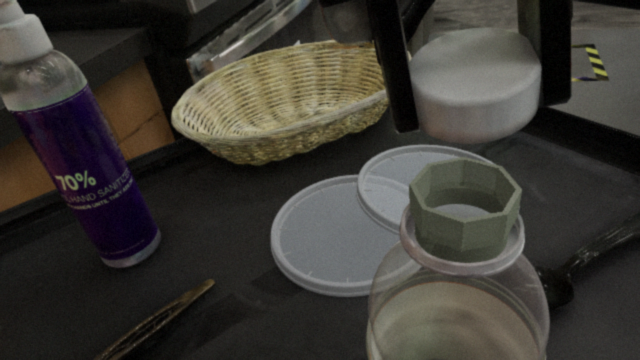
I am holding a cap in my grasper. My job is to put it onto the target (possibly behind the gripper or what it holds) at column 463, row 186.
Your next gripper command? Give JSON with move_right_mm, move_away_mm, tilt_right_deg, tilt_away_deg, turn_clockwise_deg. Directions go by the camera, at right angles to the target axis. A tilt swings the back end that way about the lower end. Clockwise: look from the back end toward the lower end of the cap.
{"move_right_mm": -0.5, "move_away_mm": -19.8, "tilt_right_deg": 4, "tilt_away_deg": 13, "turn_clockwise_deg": 0}
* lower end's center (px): (472, 102)
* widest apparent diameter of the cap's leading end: 129 px
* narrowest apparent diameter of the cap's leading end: 78 px
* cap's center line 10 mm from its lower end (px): (471, 73)
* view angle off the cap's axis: 50 degrees
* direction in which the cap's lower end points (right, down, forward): [0.27, 0.65, 0.71]
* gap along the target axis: 15.2 mm
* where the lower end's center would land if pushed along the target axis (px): (468, 147)
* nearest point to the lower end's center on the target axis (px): (467, 138)
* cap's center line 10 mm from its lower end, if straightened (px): (474, 69)
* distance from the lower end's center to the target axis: 19.8 mm
